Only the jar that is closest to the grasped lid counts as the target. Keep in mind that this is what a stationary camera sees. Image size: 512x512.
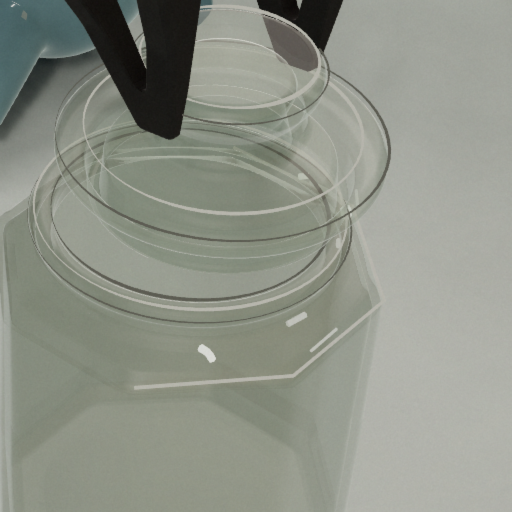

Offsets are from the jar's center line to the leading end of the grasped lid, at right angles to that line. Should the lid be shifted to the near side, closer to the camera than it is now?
Yes

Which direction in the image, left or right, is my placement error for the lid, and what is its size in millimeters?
Right, 8 mm
